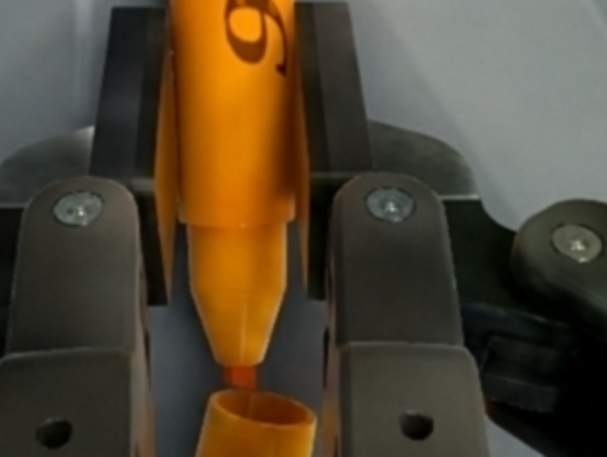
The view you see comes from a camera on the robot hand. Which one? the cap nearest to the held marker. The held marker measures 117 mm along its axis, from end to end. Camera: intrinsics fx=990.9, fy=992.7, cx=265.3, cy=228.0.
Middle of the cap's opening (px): (263, 407)
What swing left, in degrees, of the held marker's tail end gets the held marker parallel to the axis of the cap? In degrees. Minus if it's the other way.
-11
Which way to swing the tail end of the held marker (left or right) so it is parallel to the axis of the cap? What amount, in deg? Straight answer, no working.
Right, 11°
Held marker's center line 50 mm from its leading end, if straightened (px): (306, 56)
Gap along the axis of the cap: 1.1 mm
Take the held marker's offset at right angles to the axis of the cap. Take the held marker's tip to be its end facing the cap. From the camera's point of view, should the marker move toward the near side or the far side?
Toward the near side.
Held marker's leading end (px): (243, 392)
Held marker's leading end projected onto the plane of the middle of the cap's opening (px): (241, 399)
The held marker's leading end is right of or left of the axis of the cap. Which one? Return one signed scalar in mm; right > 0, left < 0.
-3.3
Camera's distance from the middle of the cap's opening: 14.8 cm
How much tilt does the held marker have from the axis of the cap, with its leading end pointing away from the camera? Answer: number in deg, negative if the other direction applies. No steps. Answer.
+1
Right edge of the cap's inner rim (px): (309, 416)
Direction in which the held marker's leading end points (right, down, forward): [0.01, 0.99, 0.15]
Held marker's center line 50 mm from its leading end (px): (236, 50)
